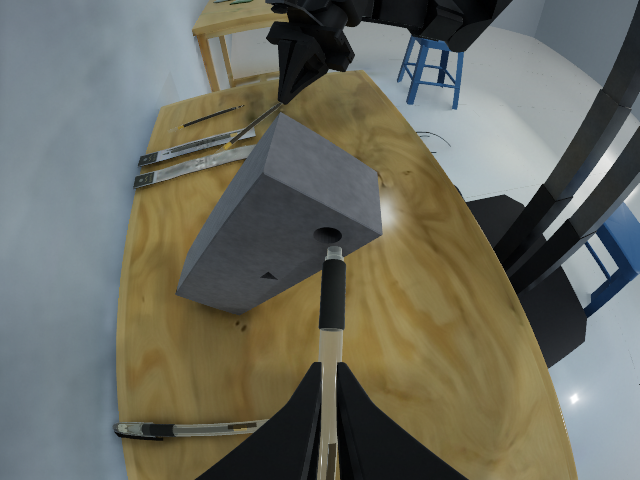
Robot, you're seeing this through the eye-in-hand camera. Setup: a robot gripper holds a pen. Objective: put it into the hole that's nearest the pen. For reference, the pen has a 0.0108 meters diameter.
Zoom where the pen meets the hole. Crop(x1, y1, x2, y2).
crop(260, 190, 400, 330)
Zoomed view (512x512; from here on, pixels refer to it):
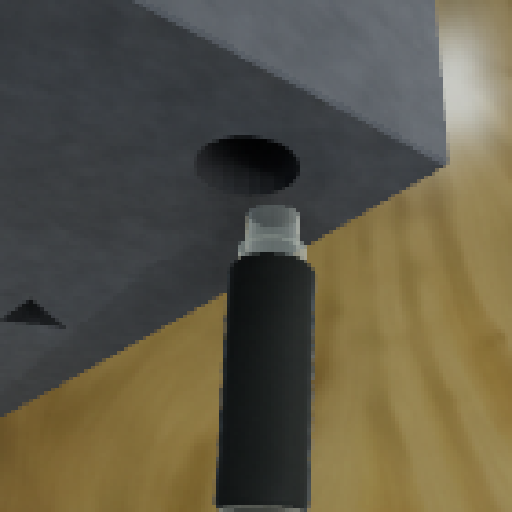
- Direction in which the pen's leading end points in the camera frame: [0.05, -0.90, 0.44]

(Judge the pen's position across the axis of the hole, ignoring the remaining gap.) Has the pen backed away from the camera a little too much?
Yes
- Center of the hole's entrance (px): [246, 167]
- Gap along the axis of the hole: 2 mm

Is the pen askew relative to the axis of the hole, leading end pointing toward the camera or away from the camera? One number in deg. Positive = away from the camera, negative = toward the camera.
-7

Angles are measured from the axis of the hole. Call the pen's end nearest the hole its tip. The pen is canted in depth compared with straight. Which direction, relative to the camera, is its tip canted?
Toward the camera
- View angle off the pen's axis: 65 deg
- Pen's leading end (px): [273, 215]
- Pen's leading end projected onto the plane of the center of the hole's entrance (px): [273, 205]
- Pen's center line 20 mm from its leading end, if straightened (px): [267, 362]
